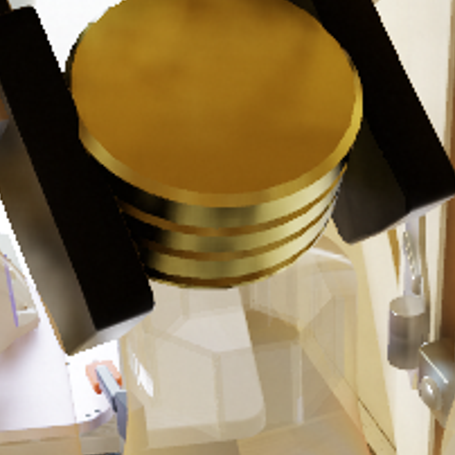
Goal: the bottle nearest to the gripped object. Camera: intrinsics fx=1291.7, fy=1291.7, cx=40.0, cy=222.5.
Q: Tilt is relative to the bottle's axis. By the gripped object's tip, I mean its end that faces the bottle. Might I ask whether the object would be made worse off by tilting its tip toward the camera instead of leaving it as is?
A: No
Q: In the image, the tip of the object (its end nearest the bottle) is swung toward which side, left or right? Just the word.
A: left
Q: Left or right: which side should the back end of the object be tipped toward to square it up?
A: Left
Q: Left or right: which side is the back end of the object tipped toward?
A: Right
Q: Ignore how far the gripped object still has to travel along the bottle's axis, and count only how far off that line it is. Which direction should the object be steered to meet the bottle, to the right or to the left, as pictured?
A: It should be steered to the right.
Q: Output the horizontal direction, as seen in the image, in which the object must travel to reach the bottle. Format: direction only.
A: right
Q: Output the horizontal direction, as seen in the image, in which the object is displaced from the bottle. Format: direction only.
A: left
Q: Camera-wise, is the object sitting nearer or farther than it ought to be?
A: nearer
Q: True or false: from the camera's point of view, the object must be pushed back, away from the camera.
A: True
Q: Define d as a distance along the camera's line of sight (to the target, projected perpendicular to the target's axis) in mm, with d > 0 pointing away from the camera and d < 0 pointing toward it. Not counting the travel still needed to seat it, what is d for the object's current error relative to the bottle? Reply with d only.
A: -2.2
